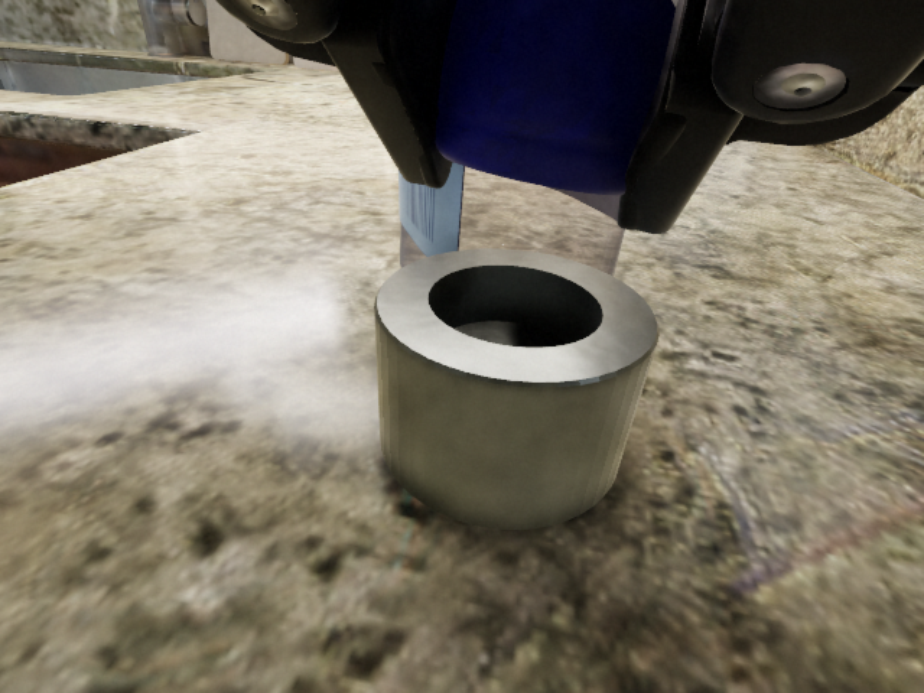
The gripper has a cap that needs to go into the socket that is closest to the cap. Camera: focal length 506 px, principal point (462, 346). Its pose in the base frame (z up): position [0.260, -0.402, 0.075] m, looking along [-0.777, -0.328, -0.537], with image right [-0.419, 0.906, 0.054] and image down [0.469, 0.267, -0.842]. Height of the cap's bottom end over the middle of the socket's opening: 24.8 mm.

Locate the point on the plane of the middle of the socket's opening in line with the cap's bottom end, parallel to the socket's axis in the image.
(515, 319)
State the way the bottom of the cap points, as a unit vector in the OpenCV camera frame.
[-0.19, 0.88, 0.44]
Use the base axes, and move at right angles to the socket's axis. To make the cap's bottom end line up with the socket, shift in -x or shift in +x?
-x
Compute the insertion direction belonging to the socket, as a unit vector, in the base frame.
[0.00, 0.00, -1.00]
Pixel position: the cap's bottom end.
(534, 172)
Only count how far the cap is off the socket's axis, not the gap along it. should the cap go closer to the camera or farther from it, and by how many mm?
farther from the camera, 7.3 mm
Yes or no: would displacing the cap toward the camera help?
No
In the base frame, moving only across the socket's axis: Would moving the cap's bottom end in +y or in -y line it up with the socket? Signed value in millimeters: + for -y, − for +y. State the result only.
2.6
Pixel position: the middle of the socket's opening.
(515, 300)
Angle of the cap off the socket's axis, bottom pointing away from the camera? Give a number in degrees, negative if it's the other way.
-6.8
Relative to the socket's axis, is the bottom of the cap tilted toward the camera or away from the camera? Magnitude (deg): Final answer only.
toward, 6.8°
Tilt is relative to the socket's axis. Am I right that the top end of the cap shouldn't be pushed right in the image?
Yes
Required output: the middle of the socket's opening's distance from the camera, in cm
9.5 cm
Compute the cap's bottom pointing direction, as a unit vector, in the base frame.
[0.15, -0.08, -0.99]
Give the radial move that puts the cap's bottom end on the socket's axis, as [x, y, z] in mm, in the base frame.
[-6.8, -2.6, 0.0]
